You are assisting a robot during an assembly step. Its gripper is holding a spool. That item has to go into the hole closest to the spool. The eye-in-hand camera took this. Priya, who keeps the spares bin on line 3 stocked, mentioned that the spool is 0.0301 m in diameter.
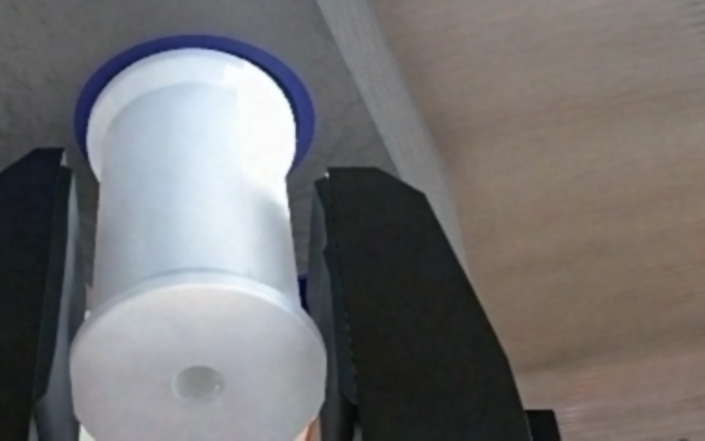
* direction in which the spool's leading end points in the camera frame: [-0.04, -0.54, 0.84]
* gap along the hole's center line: 2.4 mm
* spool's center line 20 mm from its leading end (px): (193, 222)
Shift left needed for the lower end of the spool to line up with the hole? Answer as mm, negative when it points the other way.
-0.5
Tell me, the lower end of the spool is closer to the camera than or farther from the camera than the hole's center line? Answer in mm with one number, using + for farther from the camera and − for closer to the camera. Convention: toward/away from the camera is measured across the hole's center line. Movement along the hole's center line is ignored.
-0.5
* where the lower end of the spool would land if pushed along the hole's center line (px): (191, 124)
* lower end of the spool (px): (191, 135)
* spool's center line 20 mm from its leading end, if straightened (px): (191, 240)
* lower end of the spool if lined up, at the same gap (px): (194, 138)
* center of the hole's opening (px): (194, 127)
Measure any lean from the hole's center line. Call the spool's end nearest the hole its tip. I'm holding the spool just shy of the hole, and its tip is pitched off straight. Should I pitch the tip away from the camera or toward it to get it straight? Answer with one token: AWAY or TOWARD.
TOWARD
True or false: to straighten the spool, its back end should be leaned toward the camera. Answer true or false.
false
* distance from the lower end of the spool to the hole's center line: 0.7 mm
